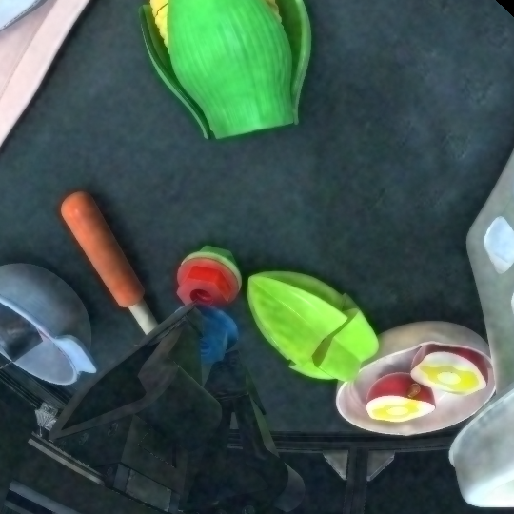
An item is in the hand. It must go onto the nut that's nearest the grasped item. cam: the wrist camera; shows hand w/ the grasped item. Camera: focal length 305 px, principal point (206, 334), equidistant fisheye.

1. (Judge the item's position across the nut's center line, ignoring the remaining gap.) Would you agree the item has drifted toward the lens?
No
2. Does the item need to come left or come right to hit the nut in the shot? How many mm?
Left, 7.3 mm
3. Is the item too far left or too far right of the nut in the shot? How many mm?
Right, 7.3 mm
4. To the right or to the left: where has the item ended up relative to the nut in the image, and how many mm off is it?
To the right, 7.3 mm
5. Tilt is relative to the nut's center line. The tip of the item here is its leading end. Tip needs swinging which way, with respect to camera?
Toward the camera.
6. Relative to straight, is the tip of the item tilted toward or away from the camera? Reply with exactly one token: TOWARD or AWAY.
AWAY
